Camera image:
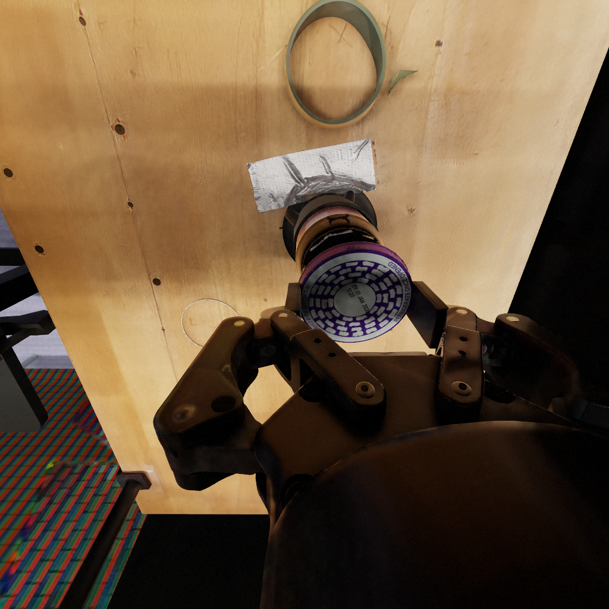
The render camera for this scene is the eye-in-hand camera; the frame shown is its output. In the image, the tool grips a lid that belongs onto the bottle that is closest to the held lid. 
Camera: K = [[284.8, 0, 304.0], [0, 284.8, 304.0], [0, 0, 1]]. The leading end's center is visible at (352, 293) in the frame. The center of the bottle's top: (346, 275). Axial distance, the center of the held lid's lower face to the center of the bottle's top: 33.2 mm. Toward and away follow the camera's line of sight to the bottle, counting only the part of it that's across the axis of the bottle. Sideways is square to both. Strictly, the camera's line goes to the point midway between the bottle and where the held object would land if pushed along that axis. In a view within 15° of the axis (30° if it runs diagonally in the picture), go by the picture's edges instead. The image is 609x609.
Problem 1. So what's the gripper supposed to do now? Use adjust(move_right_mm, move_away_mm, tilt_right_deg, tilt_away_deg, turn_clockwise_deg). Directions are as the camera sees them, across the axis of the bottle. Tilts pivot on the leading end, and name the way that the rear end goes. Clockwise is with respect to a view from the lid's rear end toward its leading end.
adjust(-0.2, 1.5, 3, -9, 0)

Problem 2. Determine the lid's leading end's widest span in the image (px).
115

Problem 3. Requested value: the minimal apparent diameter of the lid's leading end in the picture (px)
92

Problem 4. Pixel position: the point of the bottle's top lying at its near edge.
(331, 235)

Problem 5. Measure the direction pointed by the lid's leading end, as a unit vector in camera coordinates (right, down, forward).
[-0.01, -0.60, 0.80]

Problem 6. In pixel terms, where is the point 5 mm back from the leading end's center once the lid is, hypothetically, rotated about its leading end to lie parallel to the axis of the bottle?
(354, 297)

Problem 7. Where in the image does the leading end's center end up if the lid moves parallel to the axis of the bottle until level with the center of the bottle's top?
(345, 273)
